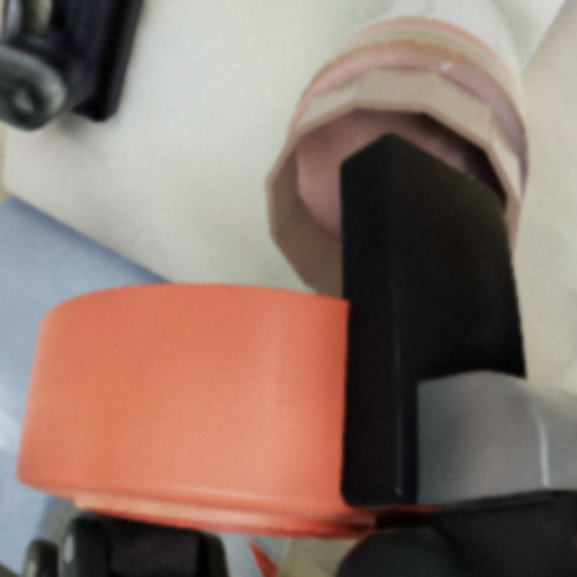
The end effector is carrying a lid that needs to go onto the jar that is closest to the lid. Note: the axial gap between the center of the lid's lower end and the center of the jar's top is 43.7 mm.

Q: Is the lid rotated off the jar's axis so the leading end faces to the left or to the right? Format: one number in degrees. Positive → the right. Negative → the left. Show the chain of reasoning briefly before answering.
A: Leading end at [248, 369]
20 mm back along its center line: [232, 520]
If it were straight, that would be at [187, 492]
The difference has a component of 50.8 px to the right
At about 8.49 px/mm, that's 50.8 / 8.49 = 6.0 mm
Its tail end leans asin(6.0 / 20) = 17° that way, so its leading end points to the left
Answer: -17
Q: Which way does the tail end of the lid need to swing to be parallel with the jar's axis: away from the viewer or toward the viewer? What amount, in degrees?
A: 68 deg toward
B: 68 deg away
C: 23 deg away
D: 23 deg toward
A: D
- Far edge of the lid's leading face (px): [222, 411]
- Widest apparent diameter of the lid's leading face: 423 px
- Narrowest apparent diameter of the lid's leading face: 129 px
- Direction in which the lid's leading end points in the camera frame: [0.10, -0.86, 0.50]
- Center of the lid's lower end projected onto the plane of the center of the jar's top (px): [328, 199]
